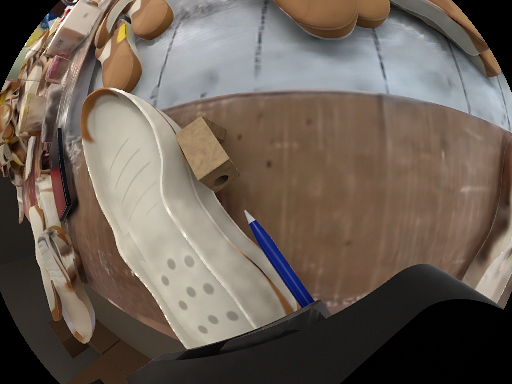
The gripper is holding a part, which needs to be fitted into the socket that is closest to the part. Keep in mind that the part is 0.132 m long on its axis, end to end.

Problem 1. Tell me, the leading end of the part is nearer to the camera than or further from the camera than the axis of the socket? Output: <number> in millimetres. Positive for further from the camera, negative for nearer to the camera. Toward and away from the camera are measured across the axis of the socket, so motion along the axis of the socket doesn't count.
1.9
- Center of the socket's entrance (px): [221, 180]
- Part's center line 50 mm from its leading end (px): [295, 286]
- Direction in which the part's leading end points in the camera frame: [-0.54, -0.78, 0.31]
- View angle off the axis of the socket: 64°
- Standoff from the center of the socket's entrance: 22.6 mm
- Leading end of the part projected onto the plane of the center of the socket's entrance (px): [225, 179]
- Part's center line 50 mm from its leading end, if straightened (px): [295, 285]
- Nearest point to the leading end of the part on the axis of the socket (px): [240, 212]
